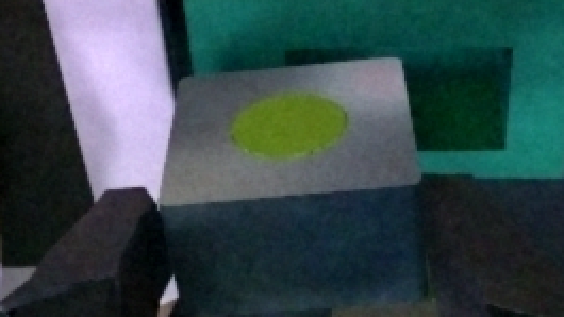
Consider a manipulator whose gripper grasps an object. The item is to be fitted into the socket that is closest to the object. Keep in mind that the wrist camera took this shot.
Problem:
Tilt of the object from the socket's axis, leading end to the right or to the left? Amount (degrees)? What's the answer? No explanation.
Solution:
Left, 4 degrees
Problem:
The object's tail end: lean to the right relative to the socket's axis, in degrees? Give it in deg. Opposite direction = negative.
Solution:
4
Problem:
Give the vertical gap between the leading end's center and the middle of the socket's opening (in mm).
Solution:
7 mm
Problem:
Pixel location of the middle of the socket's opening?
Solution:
(397, 101)
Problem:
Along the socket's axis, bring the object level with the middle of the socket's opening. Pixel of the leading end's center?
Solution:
(298, 97)
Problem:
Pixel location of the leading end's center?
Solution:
(296, 119)
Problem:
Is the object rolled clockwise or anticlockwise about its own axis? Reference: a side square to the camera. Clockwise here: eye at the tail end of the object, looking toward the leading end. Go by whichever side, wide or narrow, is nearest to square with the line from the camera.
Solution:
Anticlockwise
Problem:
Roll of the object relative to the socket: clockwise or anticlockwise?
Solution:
Anticlockwise
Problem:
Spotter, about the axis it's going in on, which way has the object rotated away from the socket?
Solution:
Counterclockwise
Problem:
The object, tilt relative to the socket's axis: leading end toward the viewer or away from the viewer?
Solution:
Away
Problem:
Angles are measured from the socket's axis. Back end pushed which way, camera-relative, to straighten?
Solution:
Away from the camera.
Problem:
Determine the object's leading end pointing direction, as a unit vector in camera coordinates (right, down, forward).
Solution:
[0.02, -0.52, 0.85]
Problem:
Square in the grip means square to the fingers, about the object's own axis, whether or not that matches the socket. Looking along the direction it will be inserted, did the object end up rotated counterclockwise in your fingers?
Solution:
Yes
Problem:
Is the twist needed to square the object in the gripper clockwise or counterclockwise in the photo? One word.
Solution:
clockwise
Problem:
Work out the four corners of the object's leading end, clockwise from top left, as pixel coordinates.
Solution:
(180, 77), (400, 56), (407, 160), (199, 179)
